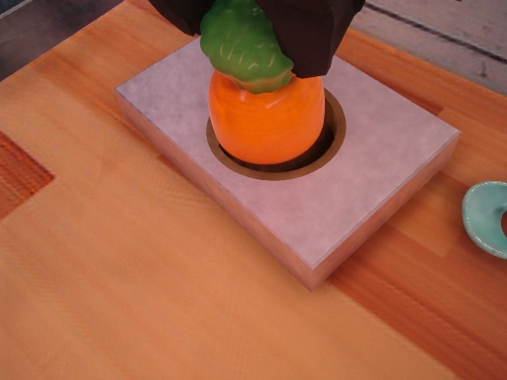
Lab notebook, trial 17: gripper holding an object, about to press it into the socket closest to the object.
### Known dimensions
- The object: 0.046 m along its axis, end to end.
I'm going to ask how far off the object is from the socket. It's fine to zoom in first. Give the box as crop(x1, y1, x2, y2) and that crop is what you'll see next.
crop(130, 0, 410, 280)
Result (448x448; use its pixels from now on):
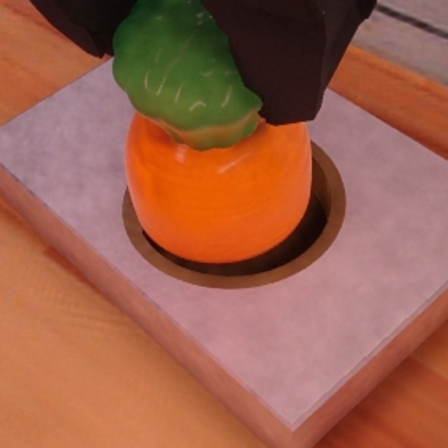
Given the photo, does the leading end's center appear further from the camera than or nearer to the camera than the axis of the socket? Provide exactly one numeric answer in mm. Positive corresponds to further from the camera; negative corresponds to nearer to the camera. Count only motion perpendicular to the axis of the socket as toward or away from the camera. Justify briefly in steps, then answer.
Leading end at (221, 188), socket at (232, 196)
Gap along the axis ≈ 3.3 mm
Pushed straight in, it lands at (222, 199)
Its miss has a component of 2.2 px nearer to the camera
Scale that way ≈ 3.49 px/mm
Offset = 2.2 / 3.49 = 0.6 mm
=> -0.6
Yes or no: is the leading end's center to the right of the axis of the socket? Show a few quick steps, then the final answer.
Leading end at (221, 188), socket at (232, 196)
Gap along the axis ≈ 3.3 mm
Pushed straight in, it lands at (222, 199)
Its miss has a component of 10.5 px to the left
Scale that way ≈ 4.67 px/mm
Offset = 10.5 / 4.67 = 2.2 mm
=> No
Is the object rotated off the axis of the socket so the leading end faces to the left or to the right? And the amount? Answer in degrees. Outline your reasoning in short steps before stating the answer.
Leading end at (221, 188)
30 mm back along its center line: (207, 86)
If it were straight, that would be at (214, 73)
The difference has a component of 7.2 px to the left
At about 5.66 px/mm, that's 7.2 / 5.66 = 1.3 mm
Its top leans asin(1.3 / 30) = 2° that way, so its leading end points to the right
=> 2° right
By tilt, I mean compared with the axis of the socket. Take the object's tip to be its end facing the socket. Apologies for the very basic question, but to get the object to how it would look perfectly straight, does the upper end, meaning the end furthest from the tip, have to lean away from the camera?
Yes
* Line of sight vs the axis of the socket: 42°
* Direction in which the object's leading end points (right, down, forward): [0.11, 0.47, 0.88]
